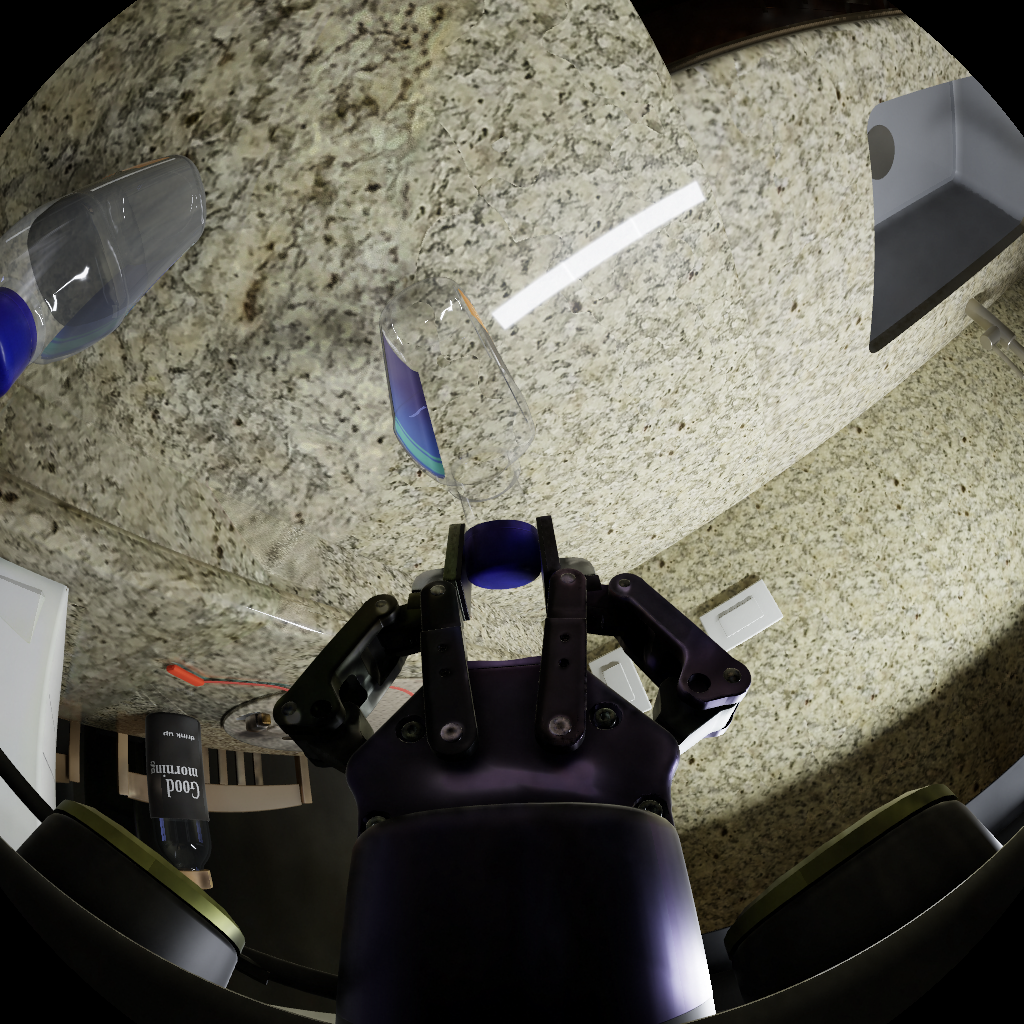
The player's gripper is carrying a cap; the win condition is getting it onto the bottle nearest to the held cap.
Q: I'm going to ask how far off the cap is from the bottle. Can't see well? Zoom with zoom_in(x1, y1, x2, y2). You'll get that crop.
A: zoom_in(360, 410, 580, 630)
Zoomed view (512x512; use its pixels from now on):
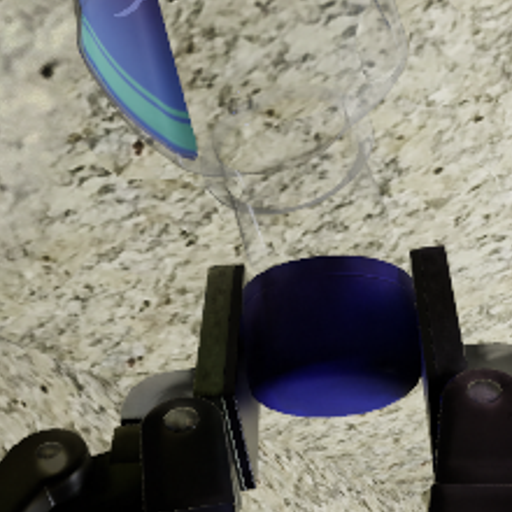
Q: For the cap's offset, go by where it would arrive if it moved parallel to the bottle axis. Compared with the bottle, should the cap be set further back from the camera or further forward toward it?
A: Further forward
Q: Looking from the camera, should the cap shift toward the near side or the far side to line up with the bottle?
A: Near side
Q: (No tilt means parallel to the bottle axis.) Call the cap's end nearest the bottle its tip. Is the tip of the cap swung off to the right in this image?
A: Yes.
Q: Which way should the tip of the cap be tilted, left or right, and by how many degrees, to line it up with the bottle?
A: Left, 14 degrees
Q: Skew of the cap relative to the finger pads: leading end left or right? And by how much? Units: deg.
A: 0°
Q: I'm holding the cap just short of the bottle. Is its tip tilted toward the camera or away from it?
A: Toward the camera.
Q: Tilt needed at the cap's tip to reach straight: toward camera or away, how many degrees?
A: Away, 8°
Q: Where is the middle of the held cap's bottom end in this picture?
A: (327, 292)
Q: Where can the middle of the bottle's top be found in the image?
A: (291, 162)
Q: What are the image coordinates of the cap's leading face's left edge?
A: (242, 303)
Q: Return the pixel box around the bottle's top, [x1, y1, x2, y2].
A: [211, 102, 369, 216]
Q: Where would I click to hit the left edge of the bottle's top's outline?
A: (213, 189)
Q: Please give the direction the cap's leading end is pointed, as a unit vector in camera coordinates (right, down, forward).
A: [-0.08, -0.88, 0.46]
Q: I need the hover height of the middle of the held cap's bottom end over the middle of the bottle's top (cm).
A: 2.36 cm
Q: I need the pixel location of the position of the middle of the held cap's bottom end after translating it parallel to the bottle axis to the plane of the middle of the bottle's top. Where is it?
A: (292, 193)
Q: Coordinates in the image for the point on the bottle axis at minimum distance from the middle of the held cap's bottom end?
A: (327, 262)
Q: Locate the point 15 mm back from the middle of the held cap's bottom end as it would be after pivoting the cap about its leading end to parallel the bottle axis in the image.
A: (352, 363)
